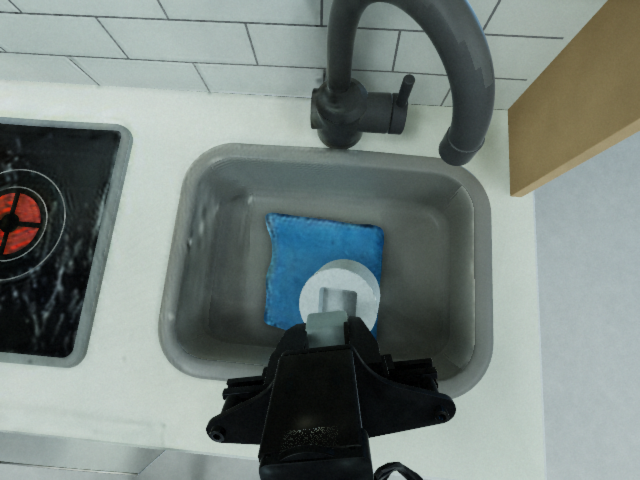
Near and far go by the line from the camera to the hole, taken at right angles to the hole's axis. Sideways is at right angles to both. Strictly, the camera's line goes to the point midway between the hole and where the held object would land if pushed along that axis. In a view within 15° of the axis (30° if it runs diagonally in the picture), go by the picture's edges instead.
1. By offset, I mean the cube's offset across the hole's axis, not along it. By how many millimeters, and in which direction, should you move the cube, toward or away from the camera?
3.2 mm toward the camera

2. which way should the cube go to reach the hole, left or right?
left

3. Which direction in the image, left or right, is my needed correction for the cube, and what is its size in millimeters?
Left, 2.1 mm

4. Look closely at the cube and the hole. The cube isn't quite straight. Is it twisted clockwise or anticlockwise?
anticlockwise

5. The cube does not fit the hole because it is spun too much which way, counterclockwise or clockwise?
counterclockwise

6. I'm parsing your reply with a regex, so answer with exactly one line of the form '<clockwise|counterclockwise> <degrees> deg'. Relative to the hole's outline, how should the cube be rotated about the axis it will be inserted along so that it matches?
clockwise 10 deg

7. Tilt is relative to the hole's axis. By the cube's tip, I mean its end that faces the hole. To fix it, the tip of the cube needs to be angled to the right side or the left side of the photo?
It needs to be angled to the right side.
